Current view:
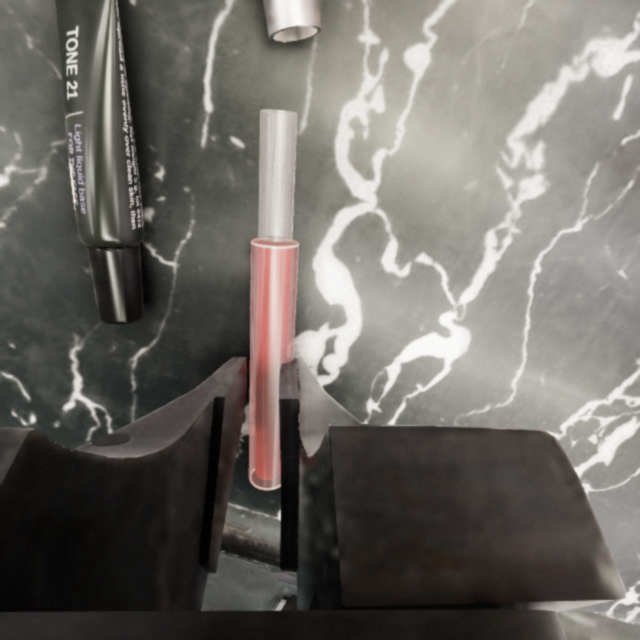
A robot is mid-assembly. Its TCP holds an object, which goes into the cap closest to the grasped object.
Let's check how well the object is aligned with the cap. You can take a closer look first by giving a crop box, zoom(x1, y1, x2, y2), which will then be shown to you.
zoom(140, 0, 400, 260)
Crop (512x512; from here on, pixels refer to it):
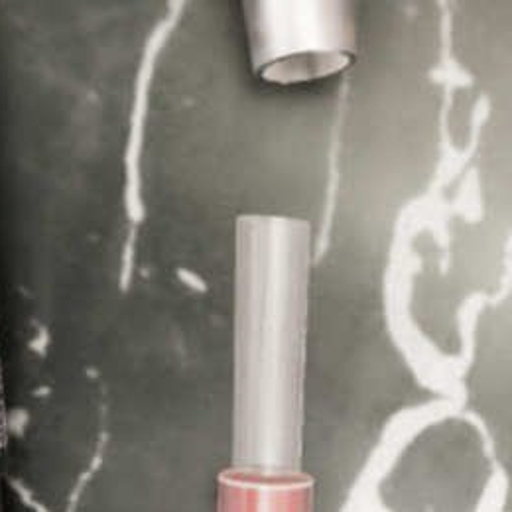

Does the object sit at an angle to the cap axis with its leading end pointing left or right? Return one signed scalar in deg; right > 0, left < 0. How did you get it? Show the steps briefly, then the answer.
Leading end at (273, 220)
30 mm back along its center line: (267, 432)
If it were straight, that would be at (308, 431)
The difference has a component of 40.6 px left
At about 6.37 px/mm, that's 40.6 / 6.37 = 6.4 mm
Its back end leans asin(6.4 / 30) = 12° that way, so its leading end points right
Final answer: 12

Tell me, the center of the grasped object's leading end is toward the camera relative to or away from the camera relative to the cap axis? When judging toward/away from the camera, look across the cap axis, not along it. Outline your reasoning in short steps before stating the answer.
Leading end at (273, 220), cap at (306, 67)
Gap along the axis ≈ 17.4 mm
Pushed straight in, it lands at (250, 80)
Its miss has a component of 3.3 px away from the camera
Scale that way ≈ 2.08 px/mm
Offset = 3.3 / 2.08 = 1.6 mm
Final answer: Away
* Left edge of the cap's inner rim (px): (262, 74)
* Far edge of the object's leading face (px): (275, 224)
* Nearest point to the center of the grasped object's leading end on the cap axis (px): (326, 210)
